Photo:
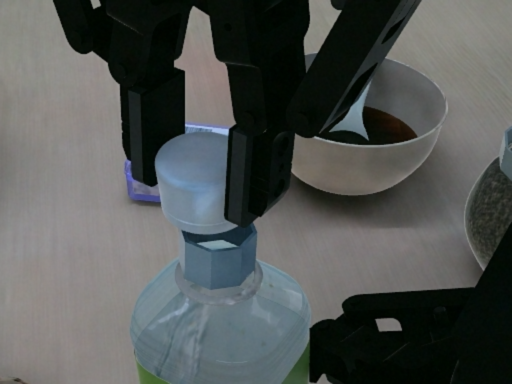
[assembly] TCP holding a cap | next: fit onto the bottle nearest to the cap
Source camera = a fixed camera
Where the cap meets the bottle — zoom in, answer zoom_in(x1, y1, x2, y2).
zoom_in(140, 90, 330, 280)
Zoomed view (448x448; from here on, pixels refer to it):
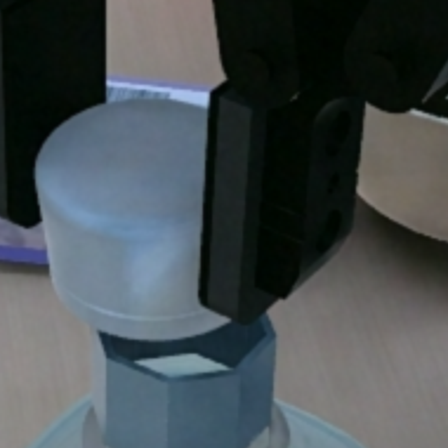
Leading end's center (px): [159, 268]
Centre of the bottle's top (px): [184, 324]
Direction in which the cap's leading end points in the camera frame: [0.00, 0.76, 0.65]
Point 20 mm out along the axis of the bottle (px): [189, 214]
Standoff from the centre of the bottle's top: 6.1 mm
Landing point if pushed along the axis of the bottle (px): [158, 300]
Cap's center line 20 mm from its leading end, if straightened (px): [162, 156]
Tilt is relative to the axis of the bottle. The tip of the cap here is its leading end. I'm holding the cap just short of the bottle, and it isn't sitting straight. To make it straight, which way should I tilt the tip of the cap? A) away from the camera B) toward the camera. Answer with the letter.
B
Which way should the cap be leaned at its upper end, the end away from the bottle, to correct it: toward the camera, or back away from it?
Back away from it
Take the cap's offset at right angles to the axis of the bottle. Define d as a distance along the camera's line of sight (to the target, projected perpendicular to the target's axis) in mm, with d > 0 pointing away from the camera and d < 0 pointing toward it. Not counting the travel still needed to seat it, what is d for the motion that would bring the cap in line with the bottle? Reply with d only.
-5.5
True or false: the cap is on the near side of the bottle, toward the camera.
False
